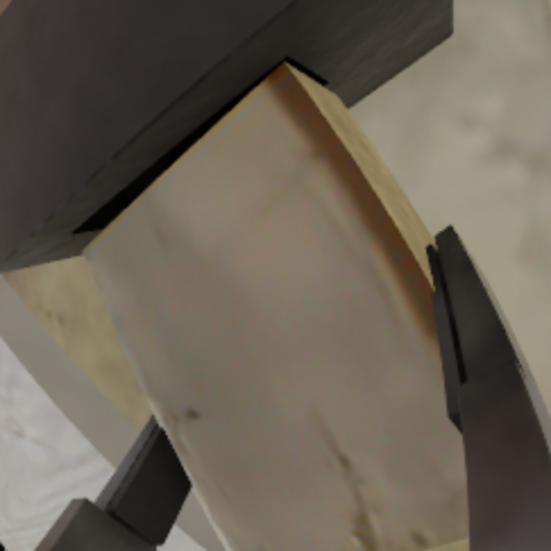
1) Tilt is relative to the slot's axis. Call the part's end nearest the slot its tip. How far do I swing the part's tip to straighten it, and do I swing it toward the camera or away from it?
8°, toward the camera

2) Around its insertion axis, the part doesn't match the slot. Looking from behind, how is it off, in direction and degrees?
Counter-clockwise by 2°

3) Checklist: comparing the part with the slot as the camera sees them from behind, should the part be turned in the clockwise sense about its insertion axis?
Yes
